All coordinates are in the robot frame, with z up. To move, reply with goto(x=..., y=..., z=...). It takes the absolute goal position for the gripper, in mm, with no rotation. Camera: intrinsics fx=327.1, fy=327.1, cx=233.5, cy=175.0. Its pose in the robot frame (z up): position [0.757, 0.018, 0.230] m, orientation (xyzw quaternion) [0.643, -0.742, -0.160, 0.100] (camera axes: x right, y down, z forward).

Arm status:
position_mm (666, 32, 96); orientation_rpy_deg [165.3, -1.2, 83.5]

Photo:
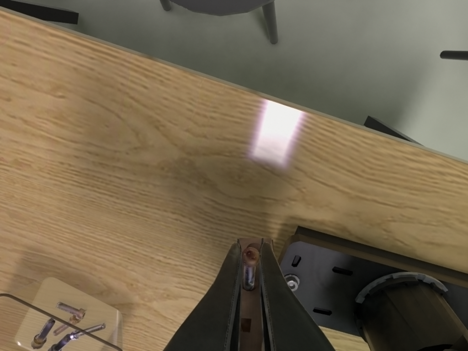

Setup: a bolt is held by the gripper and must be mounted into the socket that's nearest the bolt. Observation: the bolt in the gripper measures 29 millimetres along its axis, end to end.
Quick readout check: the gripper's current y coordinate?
32
